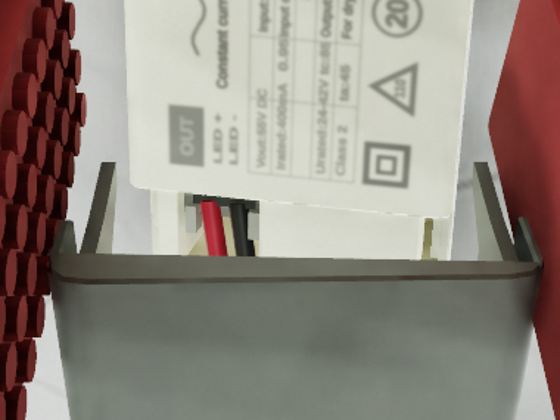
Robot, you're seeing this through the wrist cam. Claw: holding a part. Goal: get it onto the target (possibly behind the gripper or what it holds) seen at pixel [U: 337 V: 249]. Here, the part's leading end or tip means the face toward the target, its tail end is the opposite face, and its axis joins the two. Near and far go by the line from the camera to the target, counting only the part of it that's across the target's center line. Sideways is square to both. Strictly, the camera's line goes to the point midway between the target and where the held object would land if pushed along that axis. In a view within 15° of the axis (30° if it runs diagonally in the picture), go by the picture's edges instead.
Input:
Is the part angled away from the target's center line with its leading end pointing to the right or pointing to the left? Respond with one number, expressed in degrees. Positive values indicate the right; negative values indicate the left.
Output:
-15.9
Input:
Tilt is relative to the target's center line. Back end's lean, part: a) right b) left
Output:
a
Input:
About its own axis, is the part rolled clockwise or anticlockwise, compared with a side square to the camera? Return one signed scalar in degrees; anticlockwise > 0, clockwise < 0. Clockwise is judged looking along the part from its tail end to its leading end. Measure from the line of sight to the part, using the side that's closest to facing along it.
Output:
-2.5
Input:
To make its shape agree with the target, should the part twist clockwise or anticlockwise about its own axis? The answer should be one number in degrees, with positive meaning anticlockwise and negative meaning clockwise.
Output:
1.0
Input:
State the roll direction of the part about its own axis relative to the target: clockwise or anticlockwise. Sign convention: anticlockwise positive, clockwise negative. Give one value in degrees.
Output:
-1.0
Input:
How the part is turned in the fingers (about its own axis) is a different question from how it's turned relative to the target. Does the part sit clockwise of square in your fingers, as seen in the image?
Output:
No
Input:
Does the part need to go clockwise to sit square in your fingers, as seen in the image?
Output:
Yes
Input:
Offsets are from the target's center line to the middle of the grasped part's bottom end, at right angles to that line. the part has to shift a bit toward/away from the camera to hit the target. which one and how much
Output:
away, 9 mm
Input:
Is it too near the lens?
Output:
Yes
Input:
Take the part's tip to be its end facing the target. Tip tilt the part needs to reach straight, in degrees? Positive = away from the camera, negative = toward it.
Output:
+7.2°
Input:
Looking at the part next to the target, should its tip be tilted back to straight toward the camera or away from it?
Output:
Its tip should be tilted back away from the camera.
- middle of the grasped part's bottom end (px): [296, 255]
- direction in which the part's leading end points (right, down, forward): [-0.08, -0.53, 0.85]
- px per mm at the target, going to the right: 8.1
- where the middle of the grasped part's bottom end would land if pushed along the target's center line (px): [334, 171]
